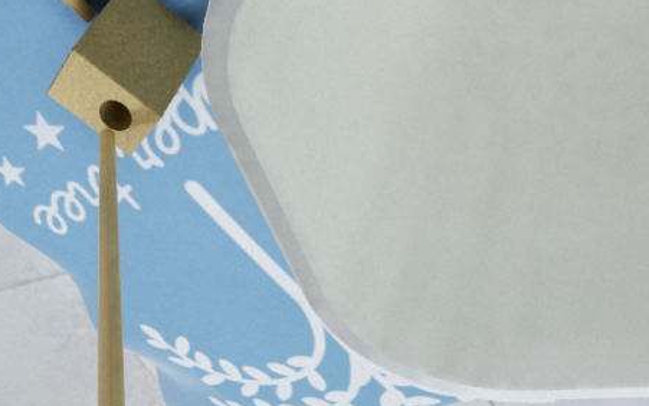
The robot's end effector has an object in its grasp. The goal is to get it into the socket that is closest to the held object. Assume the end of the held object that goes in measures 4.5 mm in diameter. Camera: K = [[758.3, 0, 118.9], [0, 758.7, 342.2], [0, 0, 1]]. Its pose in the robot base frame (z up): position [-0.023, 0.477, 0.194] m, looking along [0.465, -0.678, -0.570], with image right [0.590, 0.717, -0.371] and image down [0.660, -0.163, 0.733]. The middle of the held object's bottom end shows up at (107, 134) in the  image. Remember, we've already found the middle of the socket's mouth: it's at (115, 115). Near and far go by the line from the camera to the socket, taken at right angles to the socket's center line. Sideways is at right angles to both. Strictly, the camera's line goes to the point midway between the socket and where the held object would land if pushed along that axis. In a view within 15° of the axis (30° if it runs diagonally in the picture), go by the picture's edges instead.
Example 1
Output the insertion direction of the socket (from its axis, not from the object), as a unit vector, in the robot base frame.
[0.00, 0.00, -1.00]
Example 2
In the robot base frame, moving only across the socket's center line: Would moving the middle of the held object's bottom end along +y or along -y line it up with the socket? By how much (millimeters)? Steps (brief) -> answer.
Move right ≈ -0.9 mm, along [0.92, 0.39, 0.00]
Move to the far side ≈ -2.7 mm, along [0.39, -0.92, 0.00]
y: -0.9 × 0.39 + -2.7 × -0.92 = 2.1 mm
Answer: 2.1 mm +y
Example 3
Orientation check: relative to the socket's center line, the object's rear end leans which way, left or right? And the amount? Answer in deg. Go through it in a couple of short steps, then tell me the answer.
Leading end at (107, 134)
50 mm back along its center line: (109, 272)
If it were straight, that would be at (21, 263)
The difference has a component of 76.2 px right
At about 4.56 px/mm, that's 76.2 / 4.56 = 16.7 mm
Its rear end leans asin(16.7 / 50) = 20° that way, so its leading end points left
Answer: 20 degrees right
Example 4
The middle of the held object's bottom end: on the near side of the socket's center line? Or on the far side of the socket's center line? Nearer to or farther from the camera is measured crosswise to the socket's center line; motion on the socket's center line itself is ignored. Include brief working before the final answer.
Leading end at (107, 134), socket at (115, 115)
Gap along the axis ≈ 4.5 mm
Pushed straight in, it lands at (113, 124)
Its miss has a component of 7.8 px to the far side
Scale that way ≈ 2.95 px/mm
Offset = 7.8 / 2.95 = 2.6 mm
Answer: Far side
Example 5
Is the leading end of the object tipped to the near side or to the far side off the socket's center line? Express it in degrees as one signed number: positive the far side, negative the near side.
12
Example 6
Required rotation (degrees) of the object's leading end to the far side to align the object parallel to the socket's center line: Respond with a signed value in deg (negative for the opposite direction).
-12
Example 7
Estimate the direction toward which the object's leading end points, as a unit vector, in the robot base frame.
[-0.23, -0.31, -0.92]
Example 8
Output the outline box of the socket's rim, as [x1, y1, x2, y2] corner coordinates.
[99, 99, 131, 131]
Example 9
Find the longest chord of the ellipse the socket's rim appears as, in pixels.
36
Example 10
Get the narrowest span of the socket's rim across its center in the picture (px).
27
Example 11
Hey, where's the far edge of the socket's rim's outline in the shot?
(108, 127)
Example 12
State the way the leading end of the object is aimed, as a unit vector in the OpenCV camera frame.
[-0.02, -0.78, 0.63]
